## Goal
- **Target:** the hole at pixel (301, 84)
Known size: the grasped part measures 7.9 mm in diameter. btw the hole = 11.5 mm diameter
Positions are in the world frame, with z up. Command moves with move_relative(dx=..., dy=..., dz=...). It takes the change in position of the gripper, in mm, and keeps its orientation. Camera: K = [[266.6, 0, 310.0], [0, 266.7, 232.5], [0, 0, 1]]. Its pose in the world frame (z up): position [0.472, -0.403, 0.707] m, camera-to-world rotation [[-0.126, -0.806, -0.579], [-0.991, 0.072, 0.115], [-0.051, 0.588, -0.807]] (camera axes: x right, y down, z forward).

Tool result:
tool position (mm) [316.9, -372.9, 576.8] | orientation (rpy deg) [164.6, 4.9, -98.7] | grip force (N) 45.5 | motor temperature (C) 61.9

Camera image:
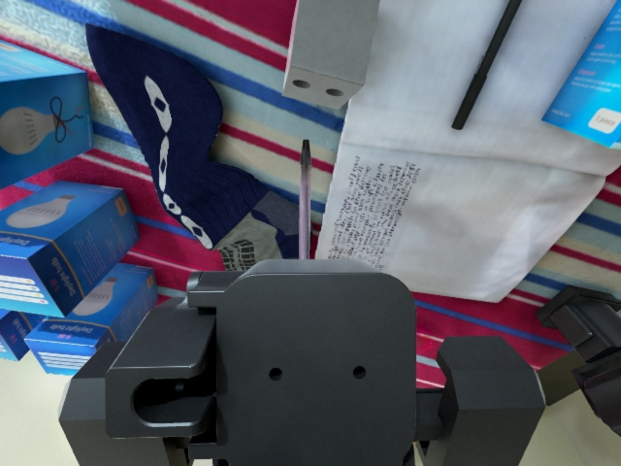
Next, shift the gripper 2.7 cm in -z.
move_relative(dx=0.0, dy=0.0, dz=-27.0)
